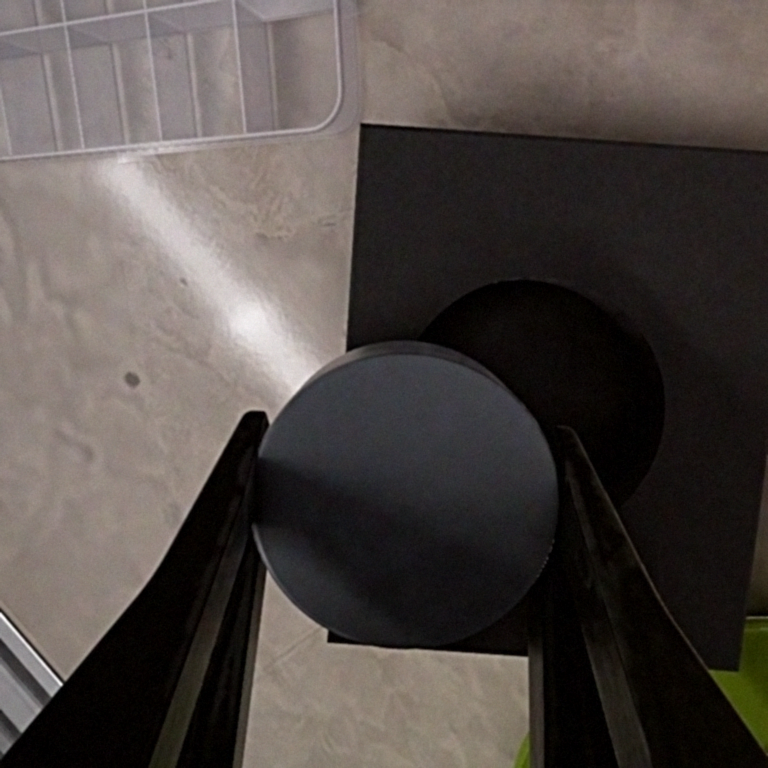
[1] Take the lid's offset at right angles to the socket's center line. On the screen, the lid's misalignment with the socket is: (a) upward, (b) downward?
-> (b) downward
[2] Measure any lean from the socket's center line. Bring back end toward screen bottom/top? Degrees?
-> Toward screen top, 3°
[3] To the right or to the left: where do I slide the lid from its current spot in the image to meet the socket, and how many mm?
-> To the right, 26.4 mm
